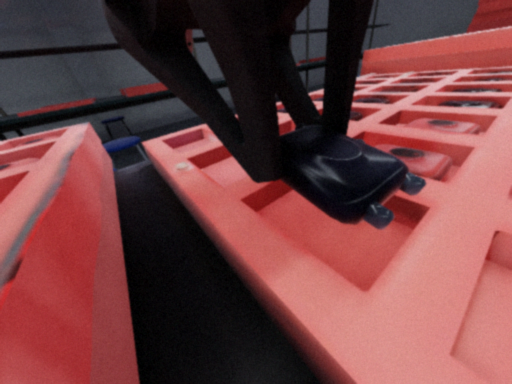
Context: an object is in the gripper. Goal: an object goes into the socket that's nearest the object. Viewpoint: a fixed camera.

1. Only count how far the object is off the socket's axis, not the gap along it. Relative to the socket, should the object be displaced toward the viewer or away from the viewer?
Away from the viewer
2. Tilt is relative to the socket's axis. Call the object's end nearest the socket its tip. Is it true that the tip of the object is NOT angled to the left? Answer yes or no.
no
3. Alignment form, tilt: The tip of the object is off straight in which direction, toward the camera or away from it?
The tip is off straight by 5° away from the camera.
